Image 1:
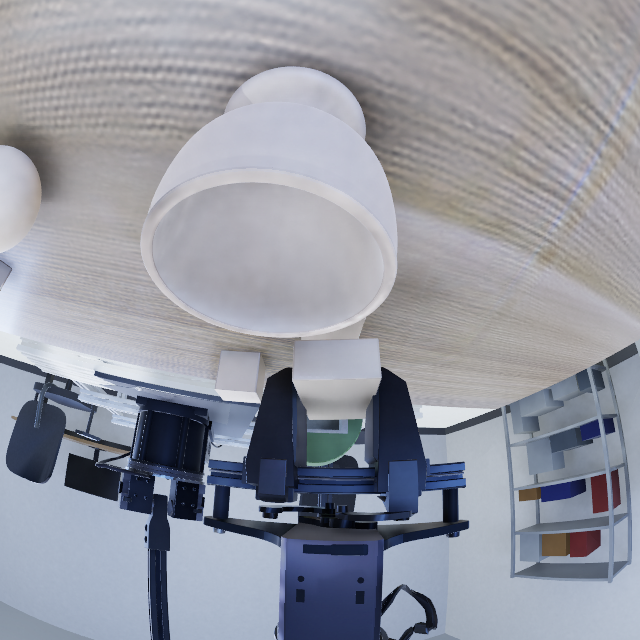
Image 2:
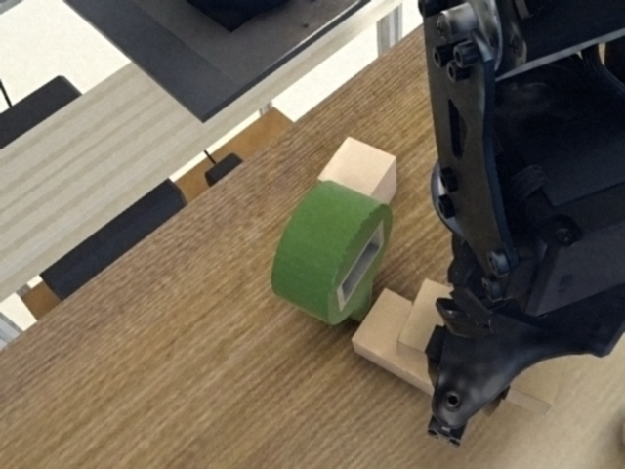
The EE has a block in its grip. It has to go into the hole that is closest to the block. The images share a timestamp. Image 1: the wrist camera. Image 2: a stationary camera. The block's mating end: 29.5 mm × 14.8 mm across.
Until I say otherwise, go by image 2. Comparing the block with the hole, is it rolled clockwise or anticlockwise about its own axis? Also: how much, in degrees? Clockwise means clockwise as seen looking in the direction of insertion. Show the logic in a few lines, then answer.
Across its leading end, its midline runs from [396, 348] to [424, 285]
Matched to the hole, that would run from [396, 347] to [424, 286]
So it's rolled about 2° anticlockwise
Answer: 2° anticlockwise

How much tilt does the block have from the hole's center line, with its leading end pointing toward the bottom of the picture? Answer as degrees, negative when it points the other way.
5

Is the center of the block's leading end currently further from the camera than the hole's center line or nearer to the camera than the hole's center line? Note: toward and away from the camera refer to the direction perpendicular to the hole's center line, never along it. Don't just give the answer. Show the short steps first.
Image 2: leading end at [410, 316], hole at [361, 265]
Image 1: leading end at [338, 405], hole at [315, 415]
Let g be the gap along the axis, d the offset away from image 2's camera, and s the offset downward in image 2
s ≈ 10.0 mm
In image 2 it looks 26.4 mm out along the axis: 0.96 g + 0.27 d = 26.4
In image 1 it looks 5.6 mm out along the axis: 0.23 g + 0.89 d + 0.39 s = 5.6
Solving: g = 29.1 mm, d = -5.6 mm
Answer: nearer

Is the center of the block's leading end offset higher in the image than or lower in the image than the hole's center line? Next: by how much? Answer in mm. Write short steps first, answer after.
Leading end at [410, 316], hole at [361, 265]
Gap along the axis ≈ 29.1 mm
Pushed straight in, it lands at [348, 285]
Its miss has a component of 23.9 px toward the bottom of the picture
Scale that way ≈ 2.38 px/mm
Offset = 23.9 / 2.38 = 10.0 mm
Answer: 10.0 mm lower

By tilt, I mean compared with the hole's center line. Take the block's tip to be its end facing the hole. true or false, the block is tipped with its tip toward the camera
true

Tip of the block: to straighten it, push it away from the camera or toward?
Away
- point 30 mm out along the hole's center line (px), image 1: [315, 402]
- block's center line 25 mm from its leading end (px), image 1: [337, 390]
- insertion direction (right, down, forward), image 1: [-0.02, 0.50, 0.87]
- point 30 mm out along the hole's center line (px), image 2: [425, 295]
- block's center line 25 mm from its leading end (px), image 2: [470, 339]
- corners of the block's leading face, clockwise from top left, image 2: [424, 277], [424, 293], [396, 354], [396, 341]
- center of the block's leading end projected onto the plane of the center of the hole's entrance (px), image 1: [334, 417]
